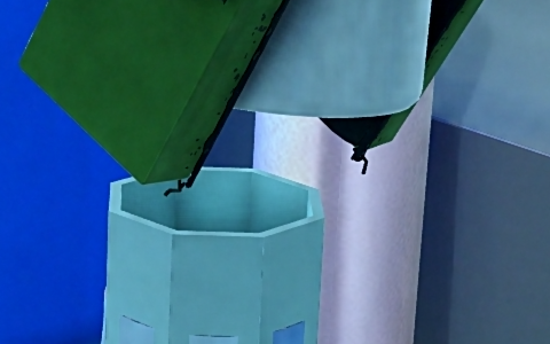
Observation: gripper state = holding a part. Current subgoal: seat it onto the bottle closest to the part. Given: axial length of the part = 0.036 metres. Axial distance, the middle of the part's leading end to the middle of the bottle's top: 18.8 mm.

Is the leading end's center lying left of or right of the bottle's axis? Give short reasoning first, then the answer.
Leading end at (276, 88), bottle at (216, 199)
Gap along the axis ≈ 18.8 mm
Pushed straight on, it lands at (268, 235)
Its miss has a component of 53.6 px right
Scale that way ≈ 7.95 px/mm
Offset = 53.6 / 7.95 = 6.7 mm
Answer: right

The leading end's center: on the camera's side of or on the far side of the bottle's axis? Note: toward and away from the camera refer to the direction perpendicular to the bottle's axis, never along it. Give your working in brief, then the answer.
Leading end at (276, 88), bottle at (216, 199)
Gap along the axis ≈ 18.8 mm
Pushed straight on, it lands at (268, 235)
Its miss has a component of 33.7 px towards the camera
Scale that way ≈ 2.64 px/mm
Offset = 33.7 / 2.64 = 12.8 mm
Answer: camera's side

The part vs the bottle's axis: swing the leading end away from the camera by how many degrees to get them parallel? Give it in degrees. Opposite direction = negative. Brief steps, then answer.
Leading end at (276, 88)
10 mm back along its center line: (285, 6)
If it were straight, that would be at (280, 7)
The difference has a component of 1.9 px away from the camera
At about 2.04 px/mm, that's 1.9 / 2.04 = 0.9 mm
Its back end leans asin(0.9 / 10) = 5° that way, so its leading end points towards the camera
Answer: 5
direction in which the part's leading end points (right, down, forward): [-0.10, 0.96, 0.26]
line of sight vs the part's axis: 79 degrees
